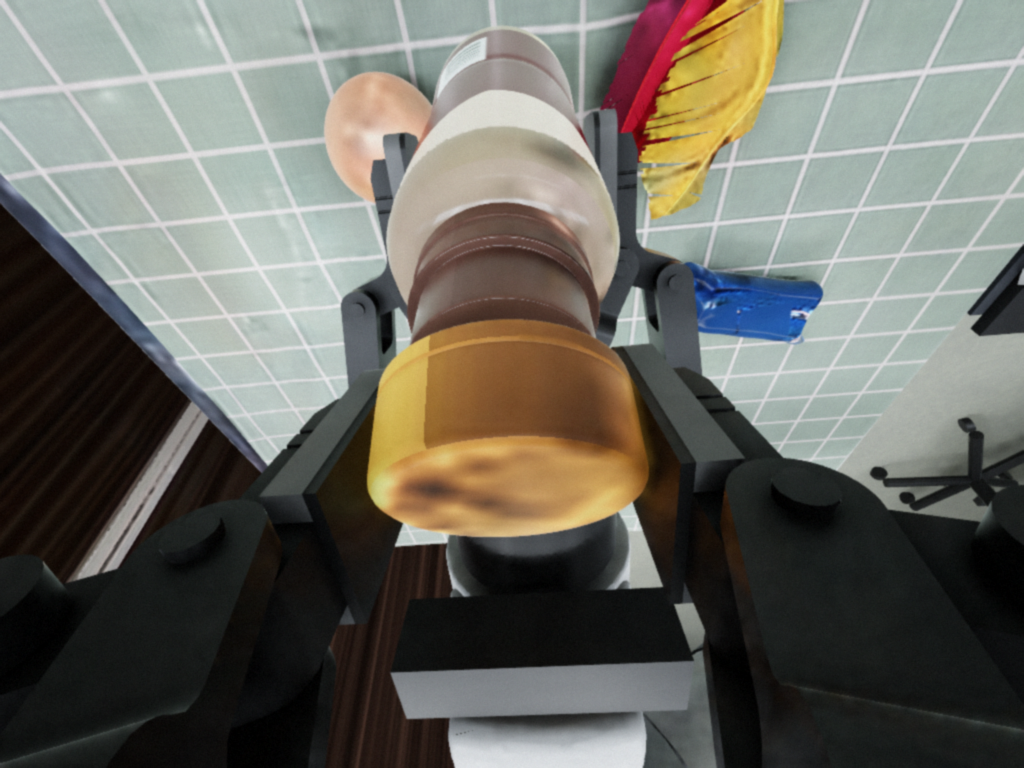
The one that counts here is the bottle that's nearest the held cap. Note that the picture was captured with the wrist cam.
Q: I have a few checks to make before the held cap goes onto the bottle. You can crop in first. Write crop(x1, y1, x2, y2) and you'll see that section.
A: crop(300, 240, 640, 580)
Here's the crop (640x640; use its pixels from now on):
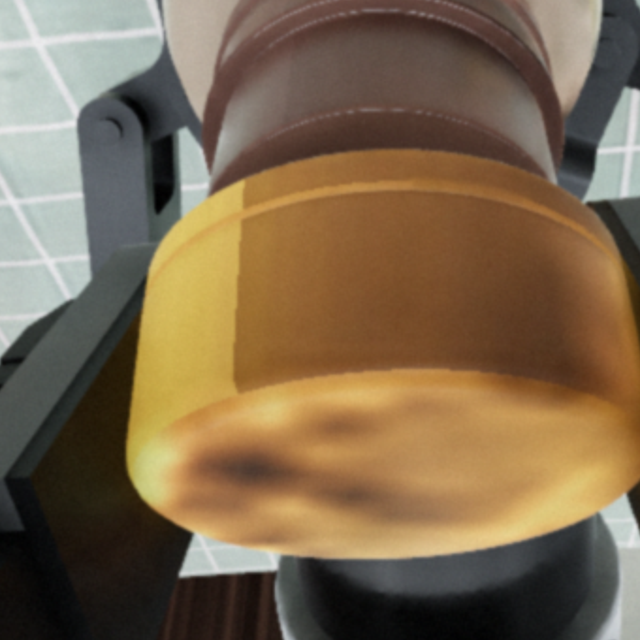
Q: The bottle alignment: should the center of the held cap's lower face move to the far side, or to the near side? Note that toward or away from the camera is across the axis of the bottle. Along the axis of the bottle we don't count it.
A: Far side
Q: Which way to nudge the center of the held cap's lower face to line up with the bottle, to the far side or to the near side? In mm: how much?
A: Far side, 2.2 mm
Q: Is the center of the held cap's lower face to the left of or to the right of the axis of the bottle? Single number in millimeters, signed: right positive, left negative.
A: +0.2
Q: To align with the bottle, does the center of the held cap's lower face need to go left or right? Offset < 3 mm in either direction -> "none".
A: none
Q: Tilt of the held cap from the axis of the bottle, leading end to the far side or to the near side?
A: Near side
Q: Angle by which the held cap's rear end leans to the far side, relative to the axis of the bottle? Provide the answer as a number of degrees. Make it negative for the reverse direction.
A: +9
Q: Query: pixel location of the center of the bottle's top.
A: [383, 259]
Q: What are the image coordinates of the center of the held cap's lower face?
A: [386, 305]
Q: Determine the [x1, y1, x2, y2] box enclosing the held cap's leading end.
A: [147, 146, 620, 404]
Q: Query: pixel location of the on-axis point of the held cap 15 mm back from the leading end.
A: [394, 473]
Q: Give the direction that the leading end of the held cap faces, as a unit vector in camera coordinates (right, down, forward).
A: [-0.05, -0.82, 0.56]
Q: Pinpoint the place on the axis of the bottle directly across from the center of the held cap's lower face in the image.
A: [384, 322]
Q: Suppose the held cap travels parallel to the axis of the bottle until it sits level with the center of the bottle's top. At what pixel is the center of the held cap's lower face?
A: [385, 242]
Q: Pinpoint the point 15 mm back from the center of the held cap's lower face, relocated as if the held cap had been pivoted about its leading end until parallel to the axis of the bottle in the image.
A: [389, 459]
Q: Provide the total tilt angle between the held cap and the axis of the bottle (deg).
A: 9 deg
